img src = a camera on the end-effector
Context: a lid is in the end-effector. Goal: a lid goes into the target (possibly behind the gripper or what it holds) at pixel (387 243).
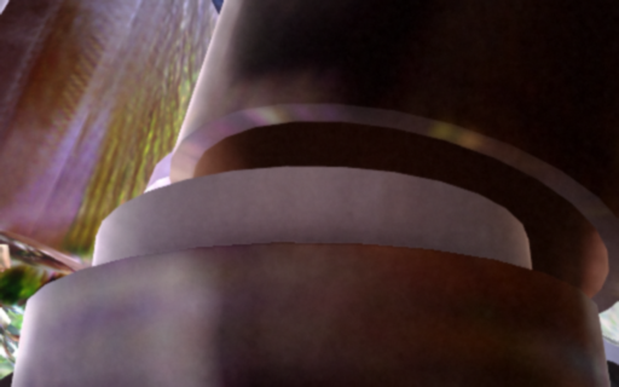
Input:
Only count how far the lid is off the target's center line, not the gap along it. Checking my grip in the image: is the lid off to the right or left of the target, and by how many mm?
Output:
Left, 11.5 mm
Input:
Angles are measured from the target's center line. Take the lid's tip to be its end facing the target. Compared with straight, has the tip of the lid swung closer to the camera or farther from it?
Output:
closer
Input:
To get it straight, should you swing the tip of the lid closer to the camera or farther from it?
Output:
farther
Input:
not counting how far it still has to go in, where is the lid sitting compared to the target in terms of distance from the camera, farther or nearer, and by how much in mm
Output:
nearer, 9.7 mm
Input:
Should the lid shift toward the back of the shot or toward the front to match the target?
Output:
Toward the back
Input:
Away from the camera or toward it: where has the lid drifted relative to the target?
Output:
Toward it
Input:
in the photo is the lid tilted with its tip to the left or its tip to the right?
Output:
left
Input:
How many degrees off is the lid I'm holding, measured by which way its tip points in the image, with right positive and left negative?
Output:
-15°
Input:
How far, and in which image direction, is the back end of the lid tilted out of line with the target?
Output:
15° to the right
